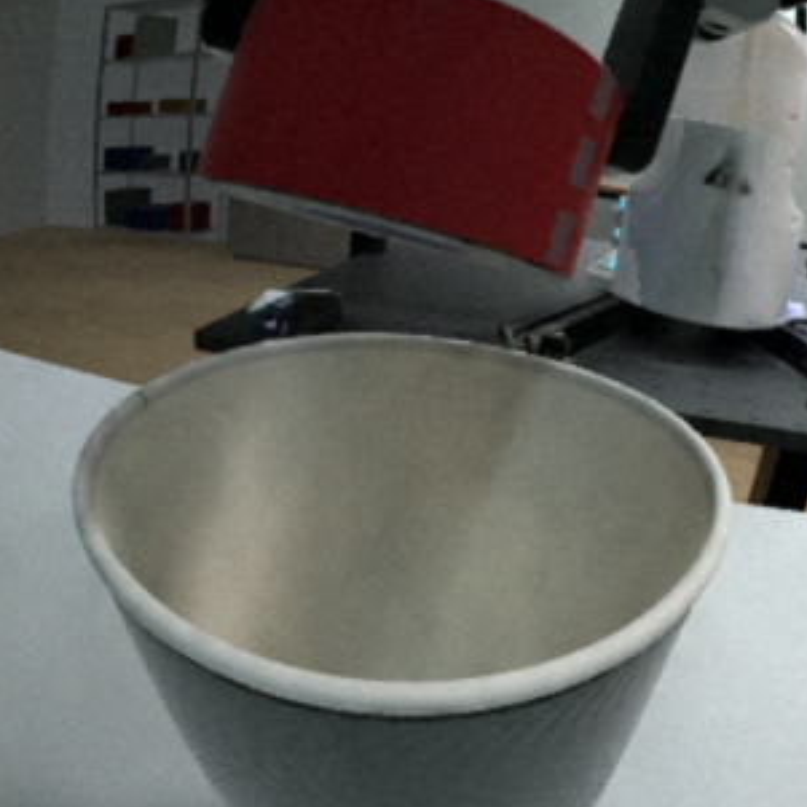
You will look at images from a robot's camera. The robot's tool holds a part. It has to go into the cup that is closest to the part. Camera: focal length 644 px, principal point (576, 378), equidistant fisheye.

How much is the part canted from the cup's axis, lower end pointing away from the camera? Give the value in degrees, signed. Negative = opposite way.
-12
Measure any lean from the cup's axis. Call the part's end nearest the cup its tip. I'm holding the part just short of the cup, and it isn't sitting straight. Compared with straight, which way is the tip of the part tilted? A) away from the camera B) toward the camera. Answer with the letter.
B
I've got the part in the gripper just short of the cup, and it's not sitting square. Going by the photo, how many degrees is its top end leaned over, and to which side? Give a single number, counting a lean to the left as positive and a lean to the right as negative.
-12°
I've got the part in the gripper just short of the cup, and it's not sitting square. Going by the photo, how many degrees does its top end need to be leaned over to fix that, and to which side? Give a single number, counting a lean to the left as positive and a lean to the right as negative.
12°
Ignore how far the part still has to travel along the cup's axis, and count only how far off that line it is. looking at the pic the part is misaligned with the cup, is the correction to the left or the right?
to the right
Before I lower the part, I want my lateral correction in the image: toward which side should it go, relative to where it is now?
The right.
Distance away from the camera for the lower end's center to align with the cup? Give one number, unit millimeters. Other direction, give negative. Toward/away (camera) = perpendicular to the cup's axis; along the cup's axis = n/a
-10
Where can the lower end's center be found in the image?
(383, 231)
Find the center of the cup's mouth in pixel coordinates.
(404, 442)
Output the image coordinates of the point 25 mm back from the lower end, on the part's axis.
(438, 60)
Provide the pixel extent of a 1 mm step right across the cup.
7.4
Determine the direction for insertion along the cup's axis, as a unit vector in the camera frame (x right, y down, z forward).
[-0.14, 0.93, 0.35]
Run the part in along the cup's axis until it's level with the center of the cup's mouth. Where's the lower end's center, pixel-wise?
(375, 408)
